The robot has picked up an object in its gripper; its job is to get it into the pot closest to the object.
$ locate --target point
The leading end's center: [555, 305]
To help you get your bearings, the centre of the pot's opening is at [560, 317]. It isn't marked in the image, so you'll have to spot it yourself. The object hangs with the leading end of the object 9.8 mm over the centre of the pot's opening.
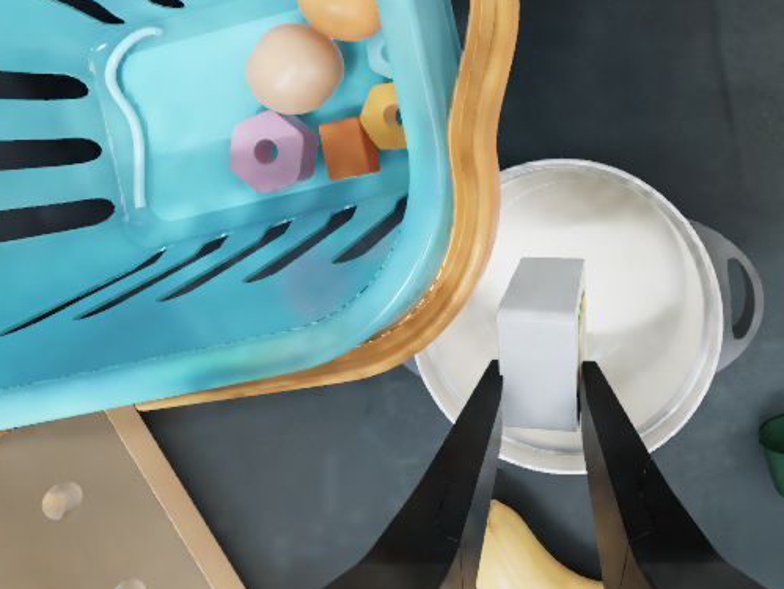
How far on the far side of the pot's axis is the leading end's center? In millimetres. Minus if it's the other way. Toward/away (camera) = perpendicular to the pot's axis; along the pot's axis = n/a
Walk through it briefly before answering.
Leading end at [555, 305], pot at [560, 317]
Gap along the axis ≈ 9.8 mm
Pushed straight in, it lands at [557, 295]
Its miss has a component of 20.2 px to the near side
Scale that way ≈ 2.72 px/mm
Offset = 20.2 / 2.72 = 7.4 mm
=> -7.4
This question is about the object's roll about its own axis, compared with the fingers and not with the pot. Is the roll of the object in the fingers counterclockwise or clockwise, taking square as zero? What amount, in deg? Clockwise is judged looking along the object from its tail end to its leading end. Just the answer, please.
4° counterclockwise
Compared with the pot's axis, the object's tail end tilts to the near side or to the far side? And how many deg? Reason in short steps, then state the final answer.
Leading end at [555, 305]
30 mm back along its center line: [541, 360]
If it were straight, that would be at [545, 341]
The difference has a component of 20.6 px to the far side
At about 3.5 px/mm, that's 20.6 / 3.5 = 5.9 mm
Its tail end leans asin(5.9 / 30) = 11° that way, so its leading end points to the near side
=> 11° to the far side
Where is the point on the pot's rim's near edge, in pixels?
[598, 168]
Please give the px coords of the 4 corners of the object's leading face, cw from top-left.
[522, 254], [584, 256], [586, 353], [527, 350]
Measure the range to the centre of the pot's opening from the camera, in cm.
18.6 cm
